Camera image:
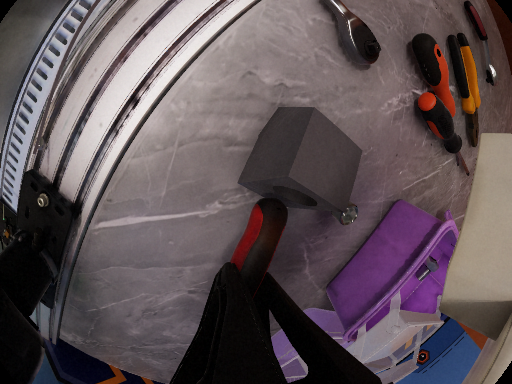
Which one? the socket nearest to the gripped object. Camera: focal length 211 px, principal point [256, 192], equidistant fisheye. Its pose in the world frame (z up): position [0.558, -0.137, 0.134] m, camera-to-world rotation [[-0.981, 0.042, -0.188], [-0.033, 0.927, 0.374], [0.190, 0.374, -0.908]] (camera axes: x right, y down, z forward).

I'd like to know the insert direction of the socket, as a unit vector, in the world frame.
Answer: [-0.46, -0.77, -0.44]
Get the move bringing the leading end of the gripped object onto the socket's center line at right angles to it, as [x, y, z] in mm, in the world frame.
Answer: [-5.8, -1.9, 9.6]
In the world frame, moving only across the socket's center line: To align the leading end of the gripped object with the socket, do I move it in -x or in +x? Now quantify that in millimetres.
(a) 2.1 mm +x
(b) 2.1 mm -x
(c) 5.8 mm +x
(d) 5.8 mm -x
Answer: d
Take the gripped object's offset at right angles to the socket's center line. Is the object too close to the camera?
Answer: No.
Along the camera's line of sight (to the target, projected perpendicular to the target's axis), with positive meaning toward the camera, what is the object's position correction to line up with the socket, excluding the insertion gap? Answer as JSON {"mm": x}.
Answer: {"mm": 7.3}
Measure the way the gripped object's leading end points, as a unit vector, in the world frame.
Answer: [-0.46, -0.75, -0.48]
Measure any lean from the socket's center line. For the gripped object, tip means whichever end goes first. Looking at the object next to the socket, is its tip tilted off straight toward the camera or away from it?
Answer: Its tip is tilted off away from the camera.
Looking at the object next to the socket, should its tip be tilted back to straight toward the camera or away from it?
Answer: Its tip should be tilted back toward the camera.
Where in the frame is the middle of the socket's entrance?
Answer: [294, 196]
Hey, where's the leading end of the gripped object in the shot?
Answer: [275, 200]
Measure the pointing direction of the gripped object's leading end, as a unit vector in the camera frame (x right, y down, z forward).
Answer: [0.38, -0.89, 0.25]
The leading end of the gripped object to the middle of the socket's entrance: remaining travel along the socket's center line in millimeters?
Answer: 4.0 mm
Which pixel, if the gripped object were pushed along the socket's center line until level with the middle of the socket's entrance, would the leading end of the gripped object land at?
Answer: [278, 193]
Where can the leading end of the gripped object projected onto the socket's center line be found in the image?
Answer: [292, 203]
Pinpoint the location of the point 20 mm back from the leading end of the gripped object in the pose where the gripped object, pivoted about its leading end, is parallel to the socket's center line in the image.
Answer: [261, 233]
